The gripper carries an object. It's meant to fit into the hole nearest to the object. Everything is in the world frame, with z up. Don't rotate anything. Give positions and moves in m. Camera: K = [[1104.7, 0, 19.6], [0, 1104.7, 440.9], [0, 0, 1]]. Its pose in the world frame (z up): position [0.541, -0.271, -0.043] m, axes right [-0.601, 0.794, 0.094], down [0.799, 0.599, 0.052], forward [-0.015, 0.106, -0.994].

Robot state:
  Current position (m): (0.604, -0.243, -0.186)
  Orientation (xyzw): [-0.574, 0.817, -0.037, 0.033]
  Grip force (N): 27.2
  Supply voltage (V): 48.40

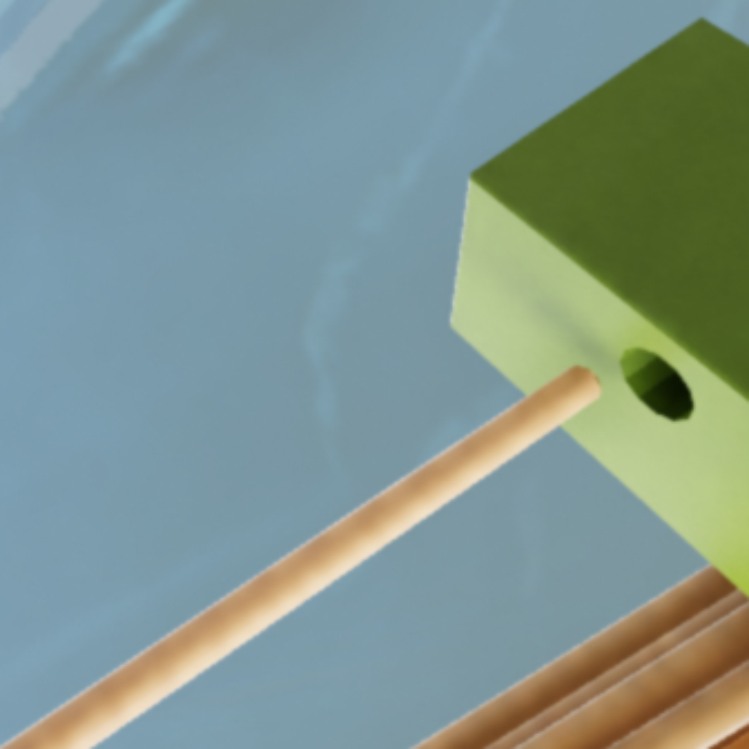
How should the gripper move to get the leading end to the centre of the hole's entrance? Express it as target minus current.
(-0.002, 0.004, 0.007)
